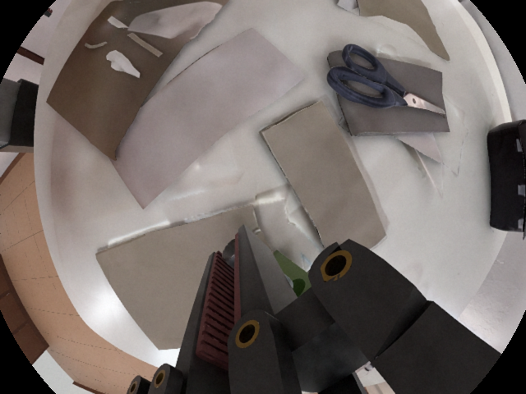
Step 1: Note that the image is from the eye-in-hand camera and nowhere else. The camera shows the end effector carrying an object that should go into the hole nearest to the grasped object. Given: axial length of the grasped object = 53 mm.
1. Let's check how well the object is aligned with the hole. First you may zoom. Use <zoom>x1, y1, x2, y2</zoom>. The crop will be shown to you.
<zoom>230, 240, 330, 340</zoom>
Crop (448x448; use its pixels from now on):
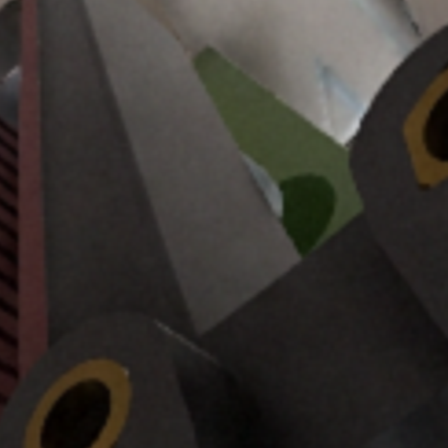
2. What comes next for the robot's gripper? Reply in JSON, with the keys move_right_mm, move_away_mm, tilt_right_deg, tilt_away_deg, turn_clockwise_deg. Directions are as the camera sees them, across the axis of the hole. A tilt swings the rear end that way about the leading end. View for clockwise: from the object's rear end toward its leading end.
{"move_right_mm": 2.3, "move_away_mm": -4.2, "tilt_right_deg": 8, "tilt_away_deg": 15, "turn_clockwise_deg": 0}
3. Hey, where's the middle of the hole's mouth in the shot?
[275, 227]
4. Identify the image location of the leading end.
[246, 218]
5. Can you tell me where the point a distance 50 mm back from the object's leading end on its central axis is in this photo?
[19, 55]
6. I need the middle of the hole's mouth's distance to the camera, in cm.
14.0 cm
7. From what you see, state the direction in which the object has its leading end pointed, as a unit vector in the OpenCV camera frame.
[0.62, 0.66, 0.42]
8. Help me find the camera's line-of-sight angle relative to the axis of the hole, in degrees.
55°
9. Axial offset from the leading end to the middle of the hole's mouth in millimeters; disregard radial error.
2.2 mm
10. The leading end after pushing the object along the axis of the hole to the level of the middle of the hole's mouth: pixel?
[254, 226]
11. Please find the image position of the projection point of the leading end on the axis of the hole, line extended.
[267, 219]
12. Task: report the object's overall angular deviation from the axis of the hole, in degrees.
17°
